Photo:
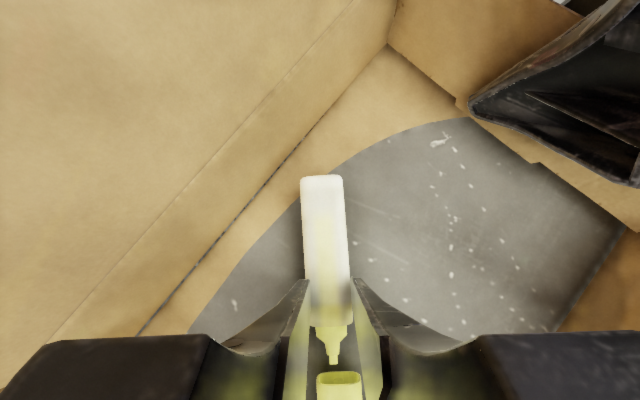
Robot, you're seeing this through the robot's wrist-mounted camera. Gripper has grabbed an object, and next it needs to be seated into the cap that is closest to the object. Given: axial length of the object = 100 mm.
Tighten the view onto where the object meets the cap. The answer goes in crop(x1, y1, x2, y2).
crop(280, 280, 400, 400)
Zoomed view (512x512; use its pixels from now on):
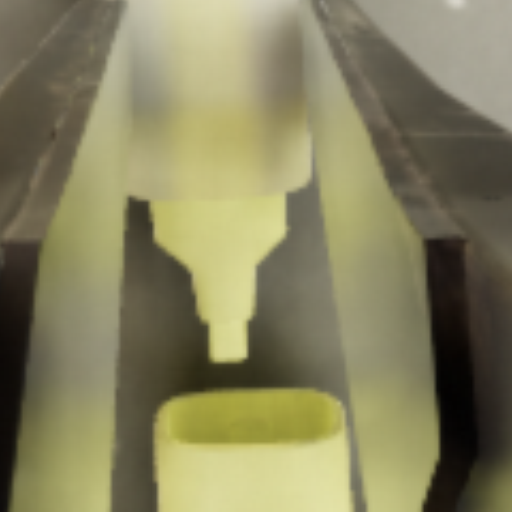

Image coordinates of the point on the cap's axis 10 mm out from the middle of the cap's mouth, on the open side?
(244, 331)

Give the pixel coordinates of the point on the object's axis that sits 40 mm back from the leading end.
(207, 35)

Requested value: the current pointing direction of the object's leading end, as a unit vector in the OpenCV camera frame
[0.07, 1.00, -0.01]

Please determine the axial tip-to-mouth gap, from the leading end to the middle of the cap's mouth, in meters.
0.0079 m

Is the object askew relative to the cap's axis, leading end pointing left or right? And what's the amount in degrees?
0°

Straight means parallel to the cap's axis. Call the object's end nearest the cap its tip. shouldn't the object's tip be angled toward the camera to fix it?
yes

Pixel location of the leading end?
(229, 357)

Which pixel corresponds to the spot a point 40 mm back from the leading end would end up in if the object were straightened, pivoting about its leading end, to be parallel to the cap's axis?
(209, 24)

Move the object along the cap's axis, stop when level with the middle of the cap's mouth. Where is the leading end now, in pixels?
(233, 426)

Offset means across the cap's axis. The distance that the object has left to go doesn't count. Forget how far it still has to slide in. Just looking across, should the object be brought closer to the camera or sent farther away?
farther away

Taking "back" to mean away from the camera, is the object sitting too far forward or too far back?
too far forward

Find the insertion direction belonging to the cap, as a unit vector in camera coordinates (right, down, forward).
[0.06, 0.99, -0.16]

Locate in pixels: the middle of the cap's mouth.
(249, 417)
